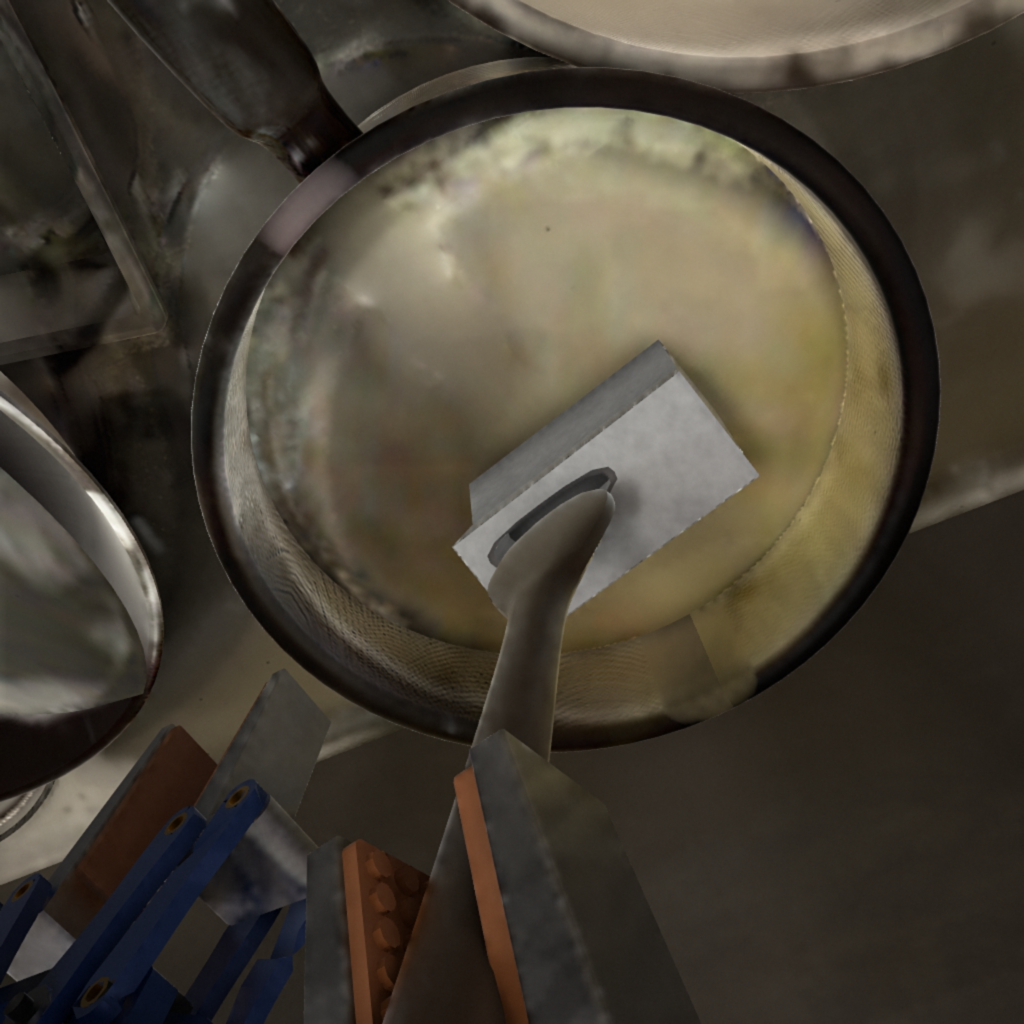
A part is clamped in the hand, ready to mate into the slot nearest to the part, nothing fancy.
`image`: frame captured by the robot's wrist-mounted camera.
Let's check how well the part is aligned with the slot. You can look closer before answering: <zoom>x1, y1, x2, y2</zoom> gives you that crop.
<zoom>380, 410, 690, 720</zoom>
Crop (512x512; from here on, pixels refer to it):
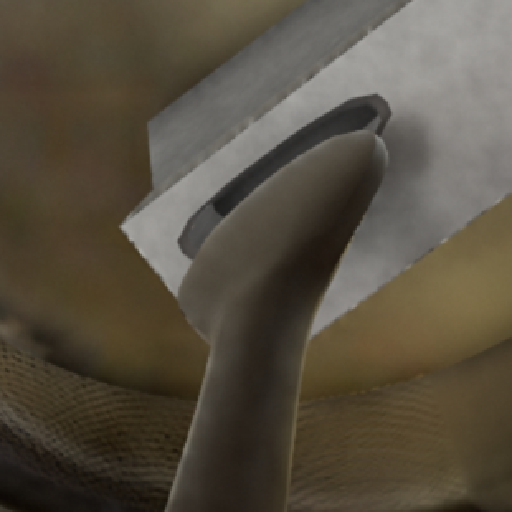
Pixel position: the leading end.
(291, 176)
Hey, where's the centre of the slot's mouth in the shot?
(282, 178)
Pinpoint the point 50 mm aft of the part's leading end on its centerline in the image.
(270, 264)
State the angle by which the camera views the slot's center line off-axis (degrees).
12 deg
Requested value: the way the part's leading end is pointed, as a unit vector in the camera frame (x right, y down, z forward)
[0.10, -0.24, 0.97]
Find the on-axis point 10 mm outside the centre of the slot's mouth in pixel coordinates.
(276, 189)
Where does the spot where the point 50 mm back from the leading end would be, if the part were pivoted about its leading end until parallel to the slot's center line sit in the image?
(257, 244)
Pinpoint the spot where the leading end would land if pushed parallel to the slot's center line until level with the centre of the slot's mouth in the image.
(294, 171)
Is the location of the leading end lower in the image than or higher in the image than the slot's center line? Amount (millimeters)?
higher, 1.3 mm
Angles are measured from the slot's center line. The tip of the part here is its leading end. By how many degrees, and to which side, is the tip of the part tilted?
2° to the left
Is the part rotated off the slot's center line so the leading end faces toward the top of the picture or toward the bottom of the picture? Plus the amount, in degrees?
up, 3 deg
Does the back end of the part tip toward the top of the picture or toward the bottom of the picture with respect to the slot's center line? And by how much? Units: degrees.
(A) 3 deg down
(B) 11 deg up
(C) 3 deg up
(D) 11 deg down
A
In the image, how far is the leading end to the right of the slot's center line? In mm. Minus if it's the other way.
2.0
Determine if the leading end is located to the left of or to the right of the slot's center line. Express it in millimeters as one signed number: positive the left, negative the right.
-2.0
